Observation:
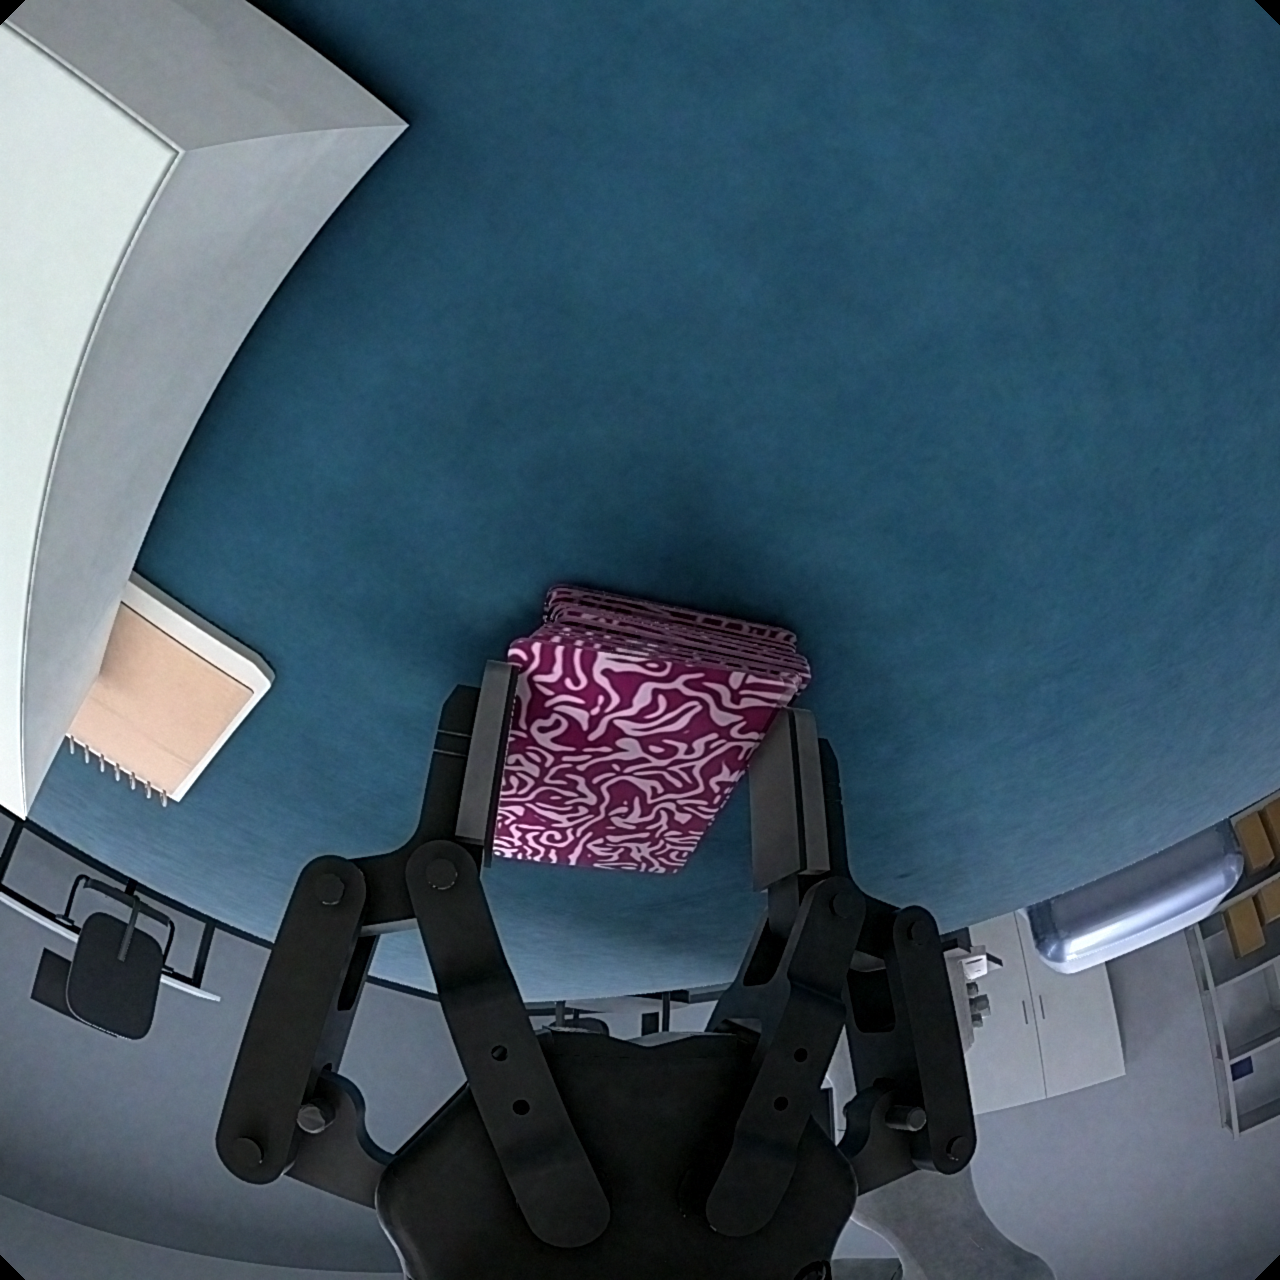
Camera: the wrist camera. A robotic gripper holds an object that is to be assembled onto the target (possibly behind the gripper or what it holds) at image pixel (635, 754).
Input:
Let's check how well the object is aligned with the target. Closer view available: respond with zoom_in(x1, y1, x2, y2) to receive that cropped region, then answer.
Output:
zoom_in(310, 320, 940, 950)
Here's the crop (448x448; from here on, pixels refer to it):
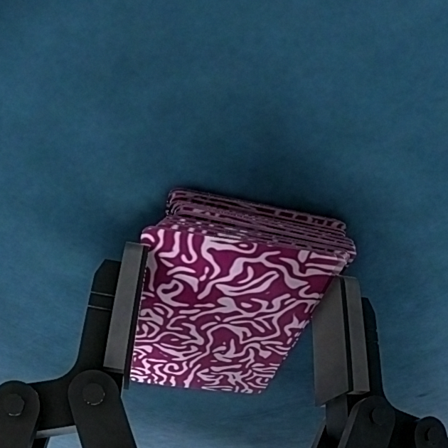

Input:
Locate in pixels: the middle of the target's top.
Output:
(231, 309)

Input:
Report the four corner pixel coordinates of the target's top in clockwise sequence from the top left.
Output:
(173, 210), (361, 250), (265, 366), (139, 347)

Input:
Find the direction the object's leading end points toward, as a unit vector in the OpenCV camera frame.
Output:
[-0.02, -0.66, 0.75]

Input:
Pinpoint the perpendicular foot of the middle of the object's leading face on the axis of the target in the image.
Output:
(231, 324)

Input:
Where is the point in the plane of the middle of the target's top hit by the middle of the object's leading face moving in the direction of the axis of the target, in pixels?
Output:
(224, 307)

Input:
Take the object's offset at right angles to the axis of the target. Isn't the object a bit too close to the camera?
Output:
Yes

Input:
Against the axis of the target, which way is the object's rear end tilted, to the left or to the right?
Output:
right

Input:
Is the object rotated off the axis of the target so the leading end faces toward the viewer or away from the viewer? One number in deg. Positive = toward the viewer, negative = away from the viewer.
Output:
-6

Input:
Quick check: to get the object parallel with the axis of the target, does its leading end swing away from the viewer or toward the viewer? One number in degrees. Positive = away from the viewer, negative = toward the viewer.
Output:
-6
